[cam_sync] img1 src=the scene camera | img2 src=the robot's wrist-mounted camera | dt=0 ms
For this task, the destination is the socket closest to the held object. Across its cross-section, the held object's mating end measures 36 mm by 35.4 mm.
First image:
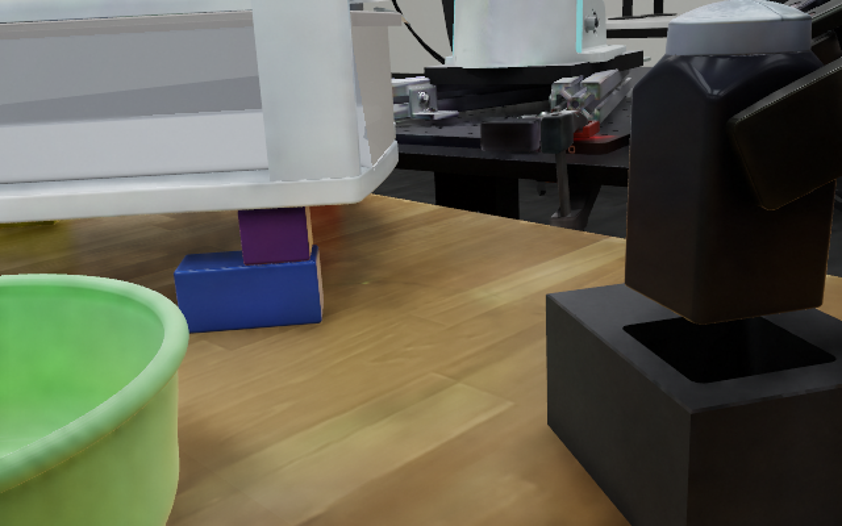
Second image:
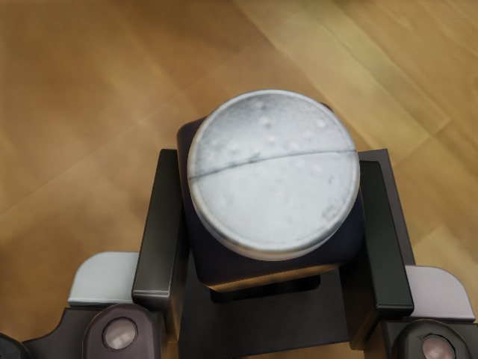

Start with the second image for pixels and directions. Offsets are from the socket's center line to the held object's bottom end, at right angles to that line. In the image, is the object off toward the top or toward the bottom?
Top

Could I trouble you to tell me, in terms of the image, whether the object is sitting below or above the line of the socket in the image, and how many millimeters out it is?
Above, 1.6 mm

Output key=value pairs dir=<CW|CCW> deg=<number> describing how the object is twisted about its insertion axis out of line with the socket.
dir=CCW deg=3

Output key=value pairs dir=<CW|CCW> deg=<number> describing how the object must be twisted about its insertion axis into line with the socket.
dir=CW deg=3

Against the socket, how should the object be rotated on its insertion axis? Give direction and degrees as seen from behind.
Clockwise 3°

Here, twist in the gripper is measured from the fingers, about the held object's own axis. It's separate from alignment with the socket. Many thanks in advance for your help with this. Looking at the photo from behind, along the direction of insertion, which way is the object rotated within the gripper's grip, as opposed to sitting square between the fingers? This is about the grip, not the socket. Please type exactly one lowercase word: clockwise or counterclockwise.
counterclockwise

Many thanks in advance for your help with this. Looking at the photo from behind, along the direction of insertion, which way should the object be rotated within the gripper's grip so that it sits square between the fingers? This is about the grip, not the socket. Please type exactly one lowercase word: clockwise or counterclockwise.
clockwise
